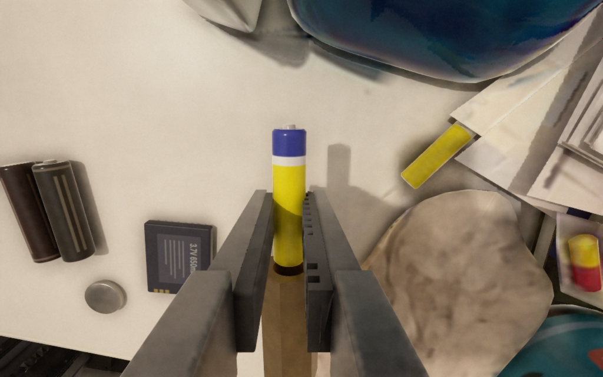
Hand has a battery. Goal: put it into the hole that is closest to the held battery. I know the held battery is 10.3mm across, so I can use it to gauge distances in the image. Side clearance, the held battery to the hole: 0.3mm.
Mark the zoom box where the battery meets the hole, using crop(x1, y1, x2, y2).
crop(200, 110, 380, 290)
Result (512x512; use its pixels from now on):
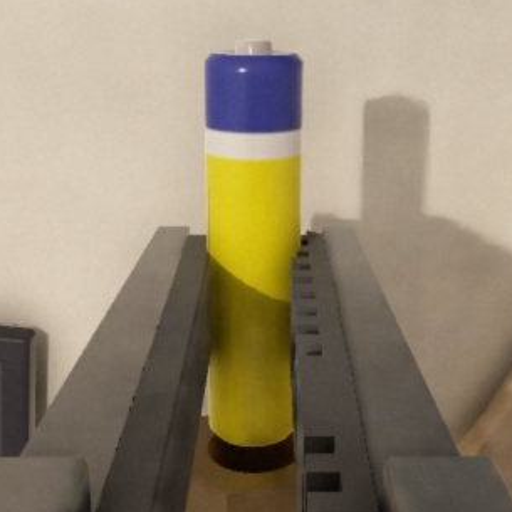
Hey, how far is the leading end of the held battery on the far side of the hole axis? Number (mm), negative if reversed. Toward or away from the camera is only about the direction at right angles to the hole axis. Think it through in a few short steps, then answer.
Leading end at (253, 428), hole at (255, 446)
Gap along the axis ≈ 1.2 mm
Pushed straight in, it lands at (253, 437)
Its miss has a component of 8.9 px to the far side
Scale that way ≈ 4.54 px/mm
Offset = 8.9 / 4.54 = 2.0 mm
Answer: 2.0
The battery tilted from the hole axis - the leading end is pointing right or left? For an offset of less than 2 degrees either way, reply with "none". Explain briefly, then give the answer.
Leading end at (253, 428)
30 mm back along its center line: (253, 175)
If it were straight, that would be at (249, 176)
The difference has a component of 4.2 px right
At about 9.37 px/mm, that's 4.2 / 9.37 = 0.4 mm
Its back end leans asin(0.4 / 30) = 1° that way, so its leading end points left
Answer: none
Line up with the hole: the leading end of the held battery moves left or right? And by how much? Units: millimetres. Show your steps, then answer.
Leading end at (253, 428), hole at (255, 446)
Gap along the axis ≈ 1.2 mm
Pushed straight in, it lands at (253, 437)
Its miss has a component of 1.7 px left
Scale that way ≈ 8.66 px/mm
Offset = 1.7 / 8.66 = 0.2 mm
Answer: 0.2 mm right
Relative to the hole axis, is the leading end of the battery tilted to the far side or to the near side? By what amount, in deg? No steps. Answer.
1 degree to the near side
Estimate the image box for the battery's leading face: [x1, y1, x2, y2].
[209, 407, 297, 451]
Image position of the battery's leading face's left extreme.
(209, 429)
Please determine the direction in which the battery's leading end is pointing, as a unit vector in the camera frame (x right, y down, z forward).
[-0.01, 0.97, 0.26]
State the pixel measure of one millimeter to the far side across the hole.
4.6
